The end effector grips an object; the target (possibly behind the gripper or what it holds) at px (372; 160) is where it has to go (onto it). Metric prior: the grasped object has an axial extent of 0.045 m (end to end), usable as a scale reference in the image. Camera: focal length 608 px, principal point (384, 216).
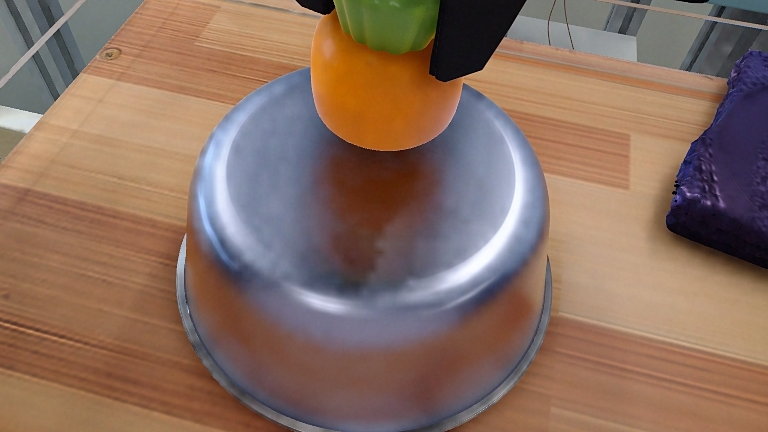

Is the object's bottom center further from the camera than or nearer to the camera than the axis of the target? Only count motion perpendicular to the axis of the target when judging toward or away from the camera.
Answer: further
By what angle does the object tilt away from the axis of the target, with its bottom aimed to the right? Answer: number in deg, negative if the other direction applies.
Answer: -1
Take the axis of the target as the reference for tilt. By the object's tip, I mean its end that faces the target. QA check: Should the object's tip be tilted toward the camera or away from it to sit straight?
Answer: The tip should be tilted 5° toward the camera.
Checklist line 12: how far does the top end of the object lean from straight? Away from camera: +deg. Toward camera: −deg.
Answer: -5°
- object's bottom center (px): (384, 96)
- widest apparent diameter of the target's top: 326 px
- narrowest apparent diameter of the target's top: 243 px
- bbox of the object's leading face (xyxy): [313, 46, 456, 153]
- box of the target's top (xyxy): [208, 58, 532, 302]
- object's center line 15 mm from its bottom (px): (389, 52)
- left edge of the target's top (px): (210, 150)
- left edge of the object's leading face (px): (312, 91)
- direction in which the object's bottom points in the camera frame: [-0.07, 0.54, 0.84]
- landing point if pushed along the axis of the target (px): (382, 133)
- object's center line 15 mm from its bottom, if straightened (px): (387, 49)
